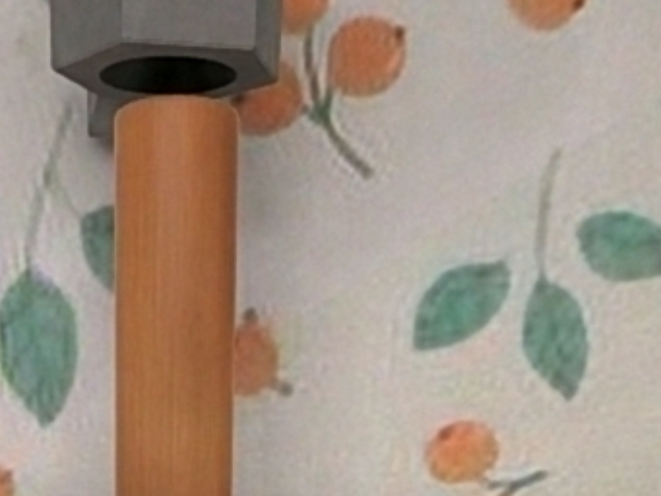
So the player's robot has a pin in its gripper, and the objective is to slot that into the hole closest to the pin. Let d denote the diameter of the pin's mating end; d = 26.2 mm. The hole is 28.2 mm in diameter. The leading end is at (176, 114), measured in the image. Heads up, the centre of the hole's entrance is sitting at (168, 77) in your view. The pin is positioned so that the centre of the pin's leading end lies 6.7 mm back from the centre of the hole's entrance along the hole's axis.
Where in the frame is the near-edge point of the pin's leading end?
(177, 93)
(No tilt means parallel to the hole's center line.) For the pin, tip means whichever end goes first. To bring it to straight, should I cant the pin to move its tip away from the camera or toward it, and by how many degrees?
Tip toward the camera, 5°
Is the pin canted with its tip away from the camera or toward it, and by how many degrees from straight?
Tip away from the camera, 5°
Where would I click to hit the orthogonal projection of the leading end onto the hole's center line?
(167, 113)
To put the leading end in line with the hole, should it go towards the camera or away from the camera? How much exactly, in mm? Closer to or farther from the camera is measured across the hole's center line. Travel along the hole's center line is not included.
towards, 1 mm
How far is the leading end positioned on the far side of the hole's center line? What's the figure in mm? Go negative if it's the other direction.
1
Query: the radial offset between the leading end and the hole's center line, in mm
2 mm
